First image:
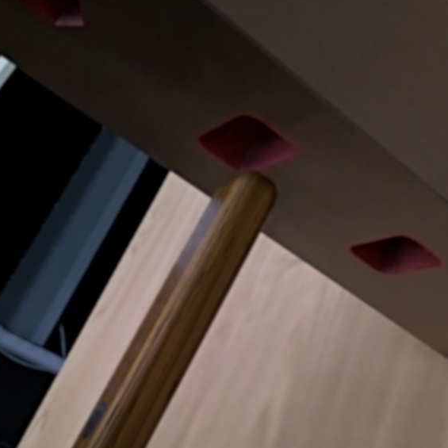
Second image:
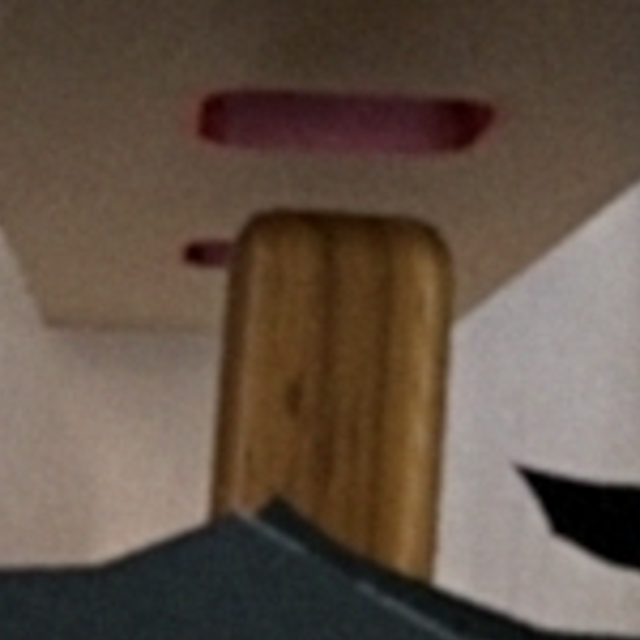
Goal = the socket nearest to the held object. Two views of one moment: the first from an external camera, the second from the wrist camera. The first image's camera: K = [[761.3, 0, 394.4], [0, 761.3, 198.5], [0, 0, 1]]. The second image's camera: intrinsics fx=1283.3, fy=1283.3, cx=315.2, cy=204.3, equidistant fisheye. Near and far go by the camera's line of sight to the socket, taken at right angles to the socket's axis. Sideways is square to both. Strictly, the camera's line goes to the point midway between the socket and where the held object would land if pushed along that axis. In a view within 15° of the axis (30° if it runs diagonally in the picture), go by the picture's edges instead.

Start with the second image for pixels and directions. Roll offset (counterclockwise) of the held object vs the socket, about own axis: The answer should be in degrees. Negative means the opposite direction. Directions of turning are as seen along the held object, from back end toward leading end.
7
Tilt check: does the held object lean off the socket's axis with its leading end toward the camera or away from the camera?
Away
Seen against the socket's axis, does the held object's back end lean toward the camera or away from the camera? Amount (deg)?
Toward, 2°
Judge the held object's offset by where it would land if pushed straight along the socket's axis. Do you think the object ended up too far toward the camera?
No
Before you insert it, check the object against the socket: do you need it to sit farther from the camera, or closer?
Closer
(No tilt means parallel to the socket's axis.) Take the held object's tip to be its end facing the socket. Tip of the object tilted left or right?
Right
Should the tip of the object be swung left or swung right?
It should be swung left.
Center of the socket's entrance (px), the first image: (245, 145)
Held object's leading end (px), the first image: (253, 180)
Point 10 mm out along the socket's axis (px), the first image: (226, 183)
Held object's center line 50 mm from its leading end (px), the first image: (132, 401)
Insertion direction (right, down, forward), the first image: [0.30, -0.82, 0.49]
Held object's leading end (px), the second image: (345, 215)
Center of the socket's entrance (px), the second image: (344, 124)
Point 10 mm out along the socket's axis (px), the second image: (344, 248)
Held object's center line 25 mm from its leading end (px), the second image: (322, 525)
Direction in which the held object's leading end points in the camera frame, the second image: [0.07, -0.95, 0.30]
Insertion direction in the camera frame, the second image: [0.00, -0.96, 0.27]
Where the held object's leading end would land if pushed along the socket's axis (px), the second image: (344, 143)
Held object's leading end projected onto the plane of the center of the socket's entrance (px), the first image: (264, 157)
